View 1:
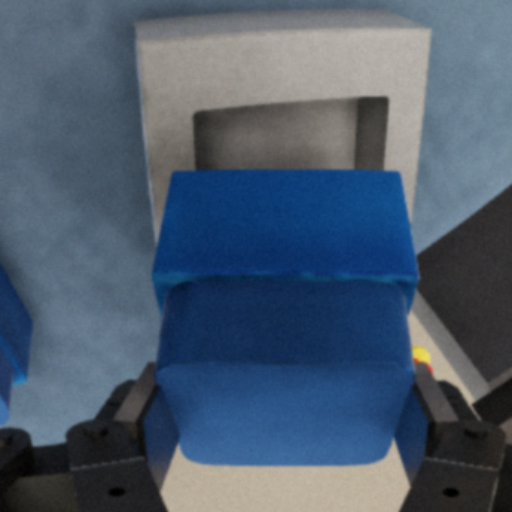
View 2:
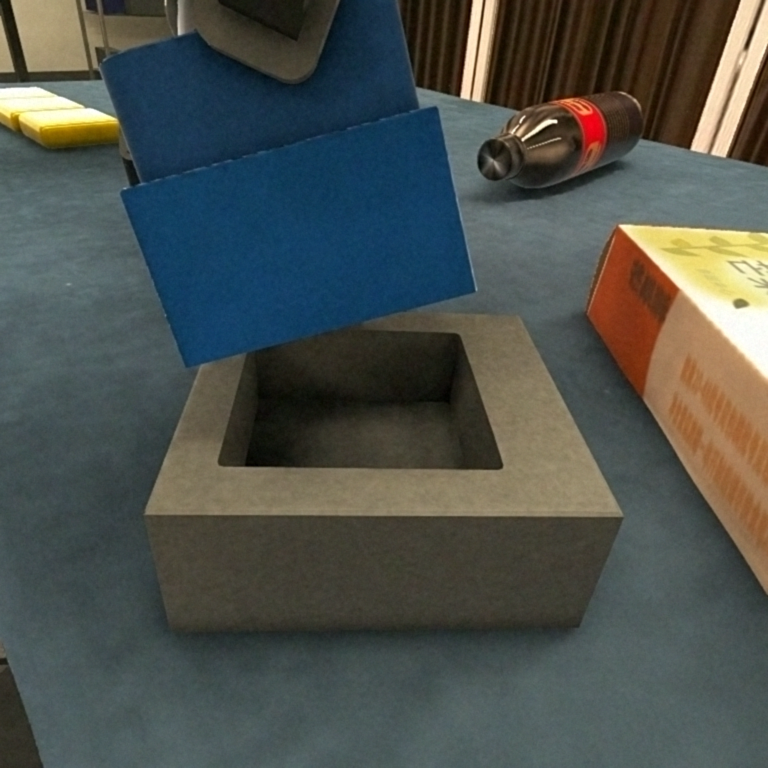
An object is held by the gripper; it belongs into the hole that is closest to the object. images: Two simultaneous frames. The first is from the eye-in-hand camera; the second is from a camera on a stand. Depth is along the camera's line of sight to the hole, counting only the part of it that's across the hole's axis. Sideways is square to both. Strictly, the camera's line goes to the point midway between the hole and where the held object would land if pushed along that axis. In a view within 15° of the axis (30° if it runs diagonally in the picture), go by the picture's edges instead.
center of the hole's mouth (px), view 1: (293, 193)
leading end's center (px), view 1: (285, 248)
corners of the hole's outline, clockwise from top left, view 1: (191, 110), (389, 95), (375, 262), (204, 287)
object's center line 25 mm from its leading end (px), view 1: (285, 313)
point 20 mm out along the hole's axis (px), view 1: (311, 221)
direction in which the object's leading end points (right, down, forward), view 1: [-0.01, -0.79, 0.61]
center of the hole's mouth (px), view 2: (360, 387)
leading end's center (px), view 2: (332, 302)
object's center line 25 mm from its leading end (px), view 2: (305, 205)
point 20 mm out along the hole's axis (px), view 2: (363, 321)
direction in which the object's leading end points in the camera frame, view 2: [0.25, 0.91, 0.32]
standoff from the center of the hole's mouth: 20.8 mm
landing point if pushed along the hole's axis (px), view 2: (331, 369)
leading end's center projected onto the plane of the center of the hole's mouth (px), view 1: (269, 217)

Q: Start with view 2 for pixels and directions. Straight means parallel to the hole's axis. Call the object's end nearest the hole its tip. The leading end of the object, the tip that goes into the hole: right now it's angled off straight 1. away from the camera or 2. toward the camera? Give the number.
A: 2

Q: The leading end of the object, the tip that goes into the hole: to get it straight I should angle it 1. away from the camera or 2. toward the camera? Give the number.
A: 1

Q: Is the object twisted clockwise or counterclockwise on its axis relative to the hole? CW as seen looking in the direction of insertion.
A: counterclockwise

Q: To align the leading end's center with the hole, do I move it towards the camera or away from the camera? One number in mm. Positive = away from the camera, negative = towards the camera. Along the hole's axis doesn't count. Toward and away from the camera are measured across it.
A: -8.4
